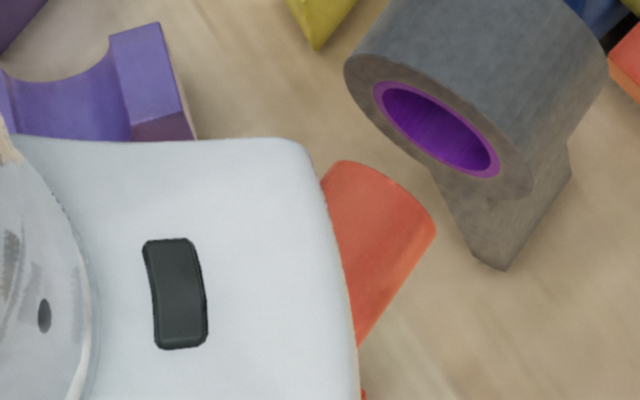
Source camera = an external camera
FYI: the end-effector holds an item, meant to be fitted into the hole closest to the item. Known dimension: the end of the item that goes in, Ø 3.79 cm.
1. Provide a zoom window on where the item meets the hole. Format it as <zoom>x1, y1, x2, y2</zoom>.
<zoom>260, 0, 550, 290</zoom>
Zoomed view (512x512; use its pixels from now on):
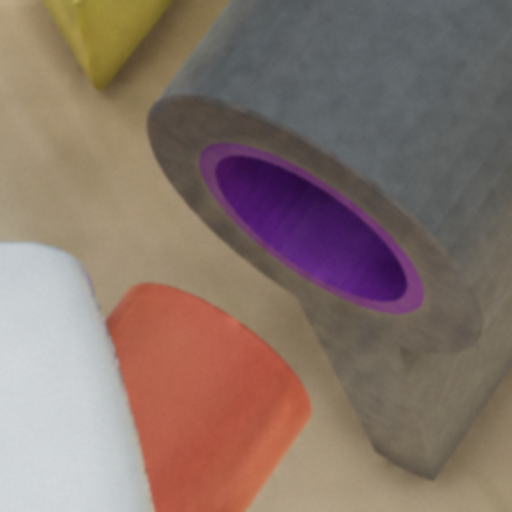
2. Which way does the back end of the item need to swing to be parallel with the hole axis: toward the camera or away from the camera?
away
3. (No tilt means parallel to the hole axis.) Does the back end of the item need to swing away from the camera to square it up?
Yes
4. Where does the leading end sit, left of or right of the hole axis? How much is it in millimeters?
0.3 mm left
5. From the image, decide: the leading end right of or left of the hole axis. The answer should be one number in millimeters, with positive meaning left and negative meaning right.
0.3
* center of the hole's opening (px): (310, 229)
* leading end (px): (219, 353)
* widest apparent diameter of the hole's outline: 228 px
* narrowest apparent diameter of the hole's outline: 77 px
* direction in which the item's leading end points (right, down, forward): [0.56, -0.76, 0.33]
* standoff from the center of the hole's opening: 27.6 mm
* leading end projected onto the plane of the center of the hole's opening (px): (309, 227)
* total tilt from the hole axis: 3°
